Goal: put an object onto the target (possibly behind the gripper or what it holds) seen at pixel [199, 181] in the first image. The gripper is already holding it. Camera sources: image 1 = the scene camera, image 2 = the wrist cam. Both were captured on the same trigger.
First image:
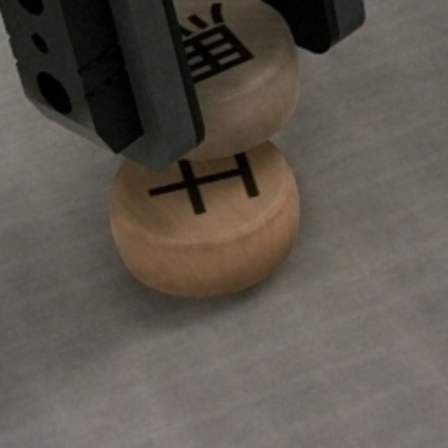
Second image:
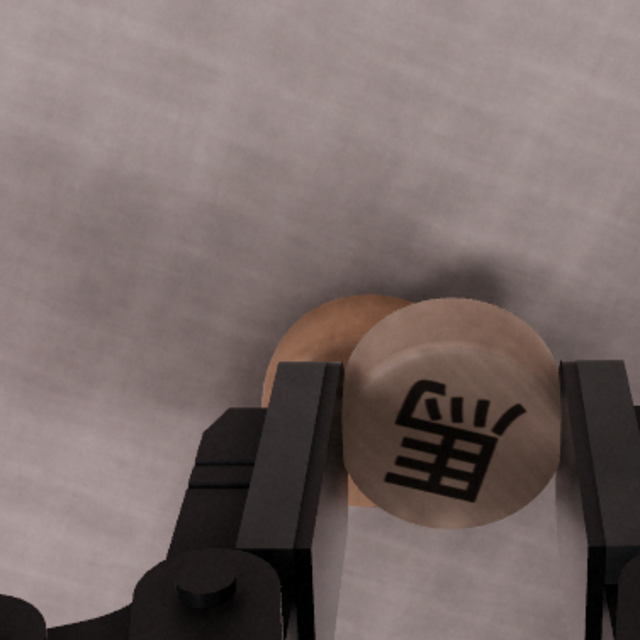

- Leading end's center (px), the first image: (210, 103)
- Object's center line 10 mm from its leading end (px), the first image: (200, 46)
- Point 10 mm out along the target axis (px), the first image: (189, 124)
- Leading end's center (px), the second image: (451, 388)
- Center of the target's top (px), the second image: (368, 427)
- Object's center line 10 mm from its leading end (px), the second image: (451, 439)
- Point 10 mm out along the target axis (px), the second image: (364, 480)
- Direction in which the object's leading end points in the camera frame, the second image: [-0.03, -0.46, 0.89]
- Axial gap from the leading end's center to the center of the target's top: 3 mm
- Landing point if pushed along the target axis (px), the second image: (451, 373)
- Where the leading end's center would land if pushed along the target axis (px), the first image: (213, 120)
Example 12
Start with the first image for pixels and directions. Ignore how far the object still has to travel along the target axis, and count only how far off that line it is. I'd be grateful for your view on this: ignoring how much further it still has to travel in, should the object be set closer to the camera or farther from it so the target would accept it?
closer
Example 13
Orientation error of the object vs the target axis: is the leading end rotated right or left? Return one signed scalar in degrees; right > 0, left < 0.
1
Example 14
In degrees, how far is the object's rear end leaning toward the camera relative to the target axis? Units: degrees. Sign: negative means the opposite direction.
-1
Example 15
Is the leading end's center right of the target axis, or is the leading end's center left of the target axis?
Right
